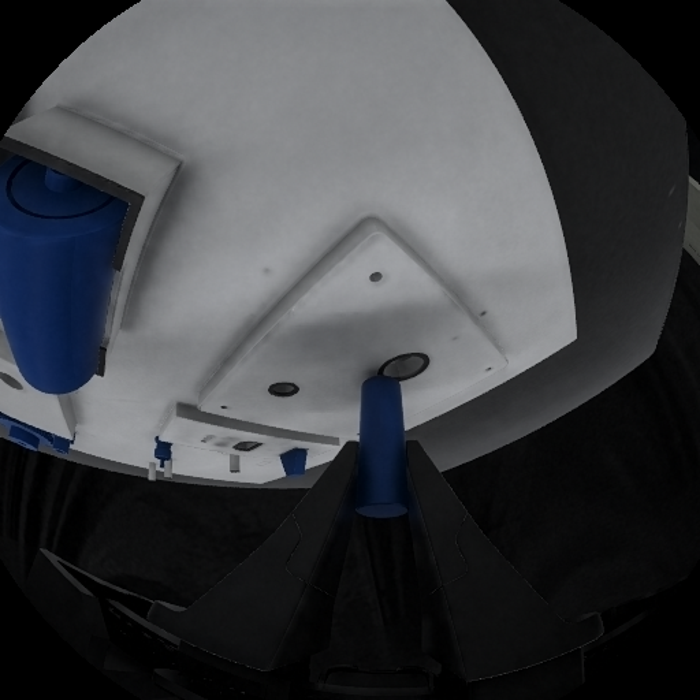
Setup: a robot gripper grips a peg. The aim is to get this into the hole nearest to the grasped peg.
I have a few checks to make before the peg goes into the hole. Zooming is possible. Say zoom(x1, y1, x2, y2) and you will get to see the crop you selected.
zoom(260, 300, 470, 510)
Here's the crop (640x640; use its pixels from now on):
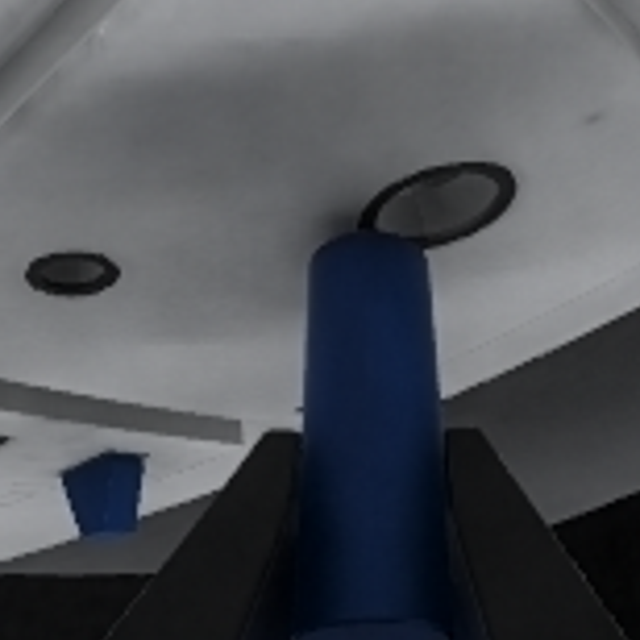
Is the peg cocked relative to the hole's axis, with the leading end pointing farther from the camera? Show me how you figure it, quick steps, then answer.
If it were straight, the peg would be seen about 65° from end-on
It's seen about 49° from end-on
Its back end leans 65 - 49 = 16° closer to the camera, so its leading end points farther from the camera
=> yes
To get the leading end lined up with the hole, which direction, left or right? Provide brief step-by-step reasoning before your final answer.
Leading end at [368, 269], hole at [438, 209]
Gap along the axis ≈ 5.1 mm
Pushed straight in, it lands at [360, 235]
Its miss has a component of 82.5 px left
Scale that way ≈ 7.48 px/mm
Offset = 82.5 / 7.48 = 11.0 mm
=> right
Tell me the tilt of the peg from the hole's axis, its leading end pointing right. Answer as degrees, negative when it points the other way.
+8
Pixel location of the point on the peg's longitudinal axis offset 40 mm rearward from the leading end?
[371, 556]
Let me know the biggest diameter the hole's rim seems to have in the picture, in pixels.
128 px
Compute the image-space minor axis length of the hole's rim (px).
60 px
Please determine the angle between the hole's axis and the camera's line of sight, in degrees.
62 degrees
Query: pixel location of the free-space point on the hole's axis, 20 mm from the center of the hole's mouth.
[478, 347]
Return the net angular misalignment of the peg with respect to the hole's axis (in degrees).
19 degrees
